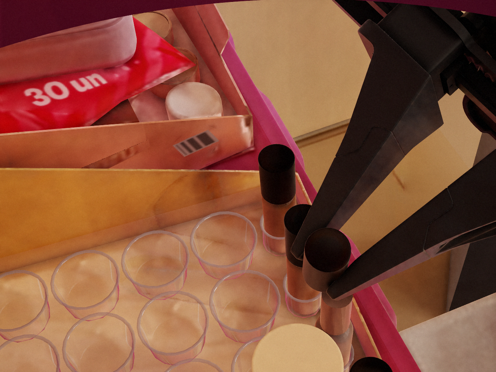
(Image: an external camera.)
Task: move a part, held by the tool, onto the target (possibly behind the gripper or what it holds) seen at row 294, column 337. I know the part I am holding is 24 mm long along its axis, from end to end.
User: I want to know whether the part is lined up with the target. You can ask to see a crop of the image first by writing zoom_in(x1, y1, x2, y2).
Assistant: zoom_in(260, 190, 400, 330)
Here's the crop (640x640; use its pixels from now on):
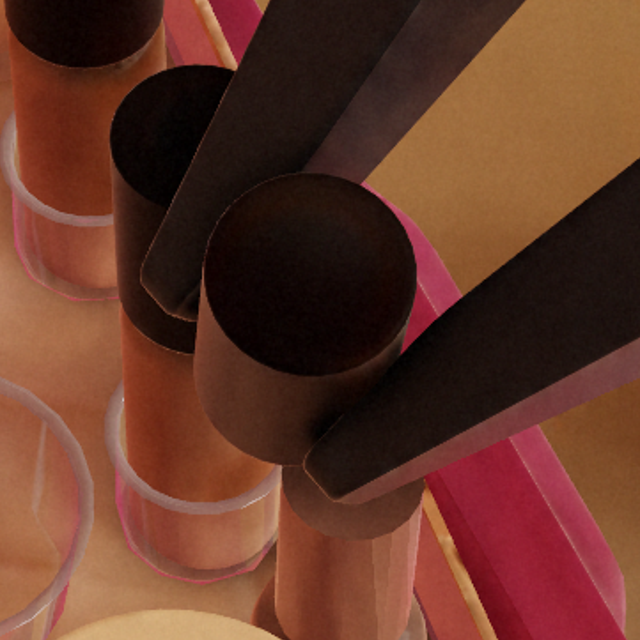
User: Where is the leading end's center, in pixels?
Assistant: [292, 372]
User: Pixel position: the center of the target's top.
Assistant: [352, 477]
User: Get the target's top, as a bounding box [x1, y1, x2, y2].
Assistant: [280, 416, 425, 540]
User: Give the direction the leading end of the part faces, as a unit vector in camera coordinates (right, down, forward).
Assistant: [0.04, 0.38, 0.92]
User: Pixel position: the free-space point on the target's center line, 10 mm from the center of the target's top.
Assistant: [358, 410]
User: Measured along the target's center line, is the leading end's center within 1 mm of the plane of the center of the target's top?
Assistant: no
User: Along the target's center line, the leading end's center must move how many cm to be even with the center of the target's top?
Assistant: 1.32 cm
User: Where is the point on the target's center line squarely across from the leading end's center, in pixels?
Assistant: [360, 388]
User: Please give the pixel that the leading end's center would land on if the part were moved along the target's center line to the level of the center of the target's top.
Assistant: [287, 462]
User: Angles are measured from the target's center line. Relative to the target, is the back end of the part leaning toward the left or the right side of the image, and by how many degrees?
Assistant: Toward the right side, 2 degrees
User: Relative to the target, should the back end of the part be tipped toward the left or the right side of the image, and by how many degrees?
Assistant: Toward the left side, 2 degrees
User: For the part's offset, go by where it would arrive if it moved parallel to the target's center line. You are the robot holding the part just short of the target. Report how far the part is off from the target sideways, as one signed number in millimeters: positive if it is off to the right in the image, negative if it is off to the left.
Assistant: -5.1 mm
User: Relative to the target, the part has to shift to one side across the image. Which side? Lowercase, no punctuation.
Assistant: right
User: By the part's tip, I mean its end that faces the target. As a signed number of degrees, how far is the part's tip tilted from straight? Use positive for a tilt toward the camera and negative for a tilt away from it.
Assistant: -15°
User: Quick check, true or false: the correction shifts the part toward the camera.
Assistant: True
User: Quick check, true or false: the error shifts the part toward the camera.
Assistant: False
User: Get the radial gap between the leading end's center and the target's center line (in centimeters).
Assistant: 0.52
